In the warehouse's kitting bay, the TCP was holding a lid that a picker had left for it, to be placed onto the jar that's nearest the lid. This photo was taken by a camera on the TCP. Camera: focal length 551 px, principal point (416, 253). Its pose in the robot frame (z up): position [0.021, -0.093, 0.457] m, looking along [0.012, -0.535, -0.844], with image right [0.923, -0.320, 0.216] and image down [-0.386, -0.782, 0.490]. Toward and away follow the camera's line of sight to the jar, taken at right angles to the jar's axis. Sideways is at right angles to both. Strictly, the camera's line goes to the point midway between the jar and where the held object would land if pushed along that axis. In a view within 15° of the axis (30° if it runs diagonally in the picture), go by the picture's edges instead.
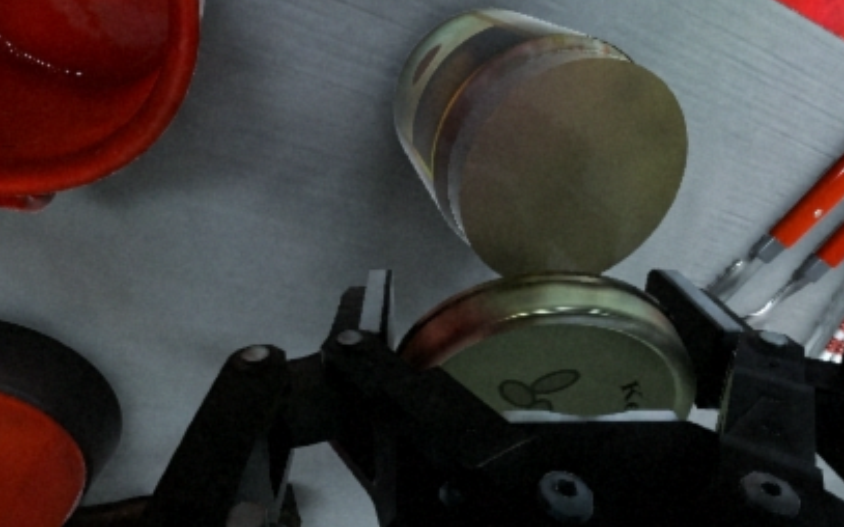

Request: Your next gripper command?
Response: Swing the lid's rear end 14° right, pivoting on its leading end. Move the lid 41 mm right and 19 mm to the near side. Then push it straight on.
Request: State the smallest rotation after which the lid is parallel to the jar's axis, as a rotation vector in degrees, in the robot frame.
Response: [-3, 13, 0]
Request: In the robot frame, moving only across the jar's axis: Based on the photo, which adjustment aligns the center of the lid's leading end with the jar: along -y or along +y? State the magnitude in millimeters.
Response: +y, 31 mm
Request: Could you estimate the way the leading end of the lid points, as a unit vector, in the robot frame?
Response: [0.23, 0.06, -0.97]
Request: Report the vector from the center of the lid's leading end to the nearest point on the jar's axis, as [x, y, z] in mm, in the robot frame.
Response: [33.2, 31.0, 0.0]
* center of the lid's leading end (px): (533, 381)
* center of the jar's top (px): (576, 184)
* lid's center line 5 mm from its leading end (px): (536, 397)
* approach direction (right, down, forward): [-0.22, -0.49, 0.84]
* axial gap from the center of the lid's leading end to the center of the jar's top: 31 mm
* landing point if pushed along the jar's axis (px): (493, 312)
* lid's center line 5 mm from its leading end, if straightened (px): (541, 395)
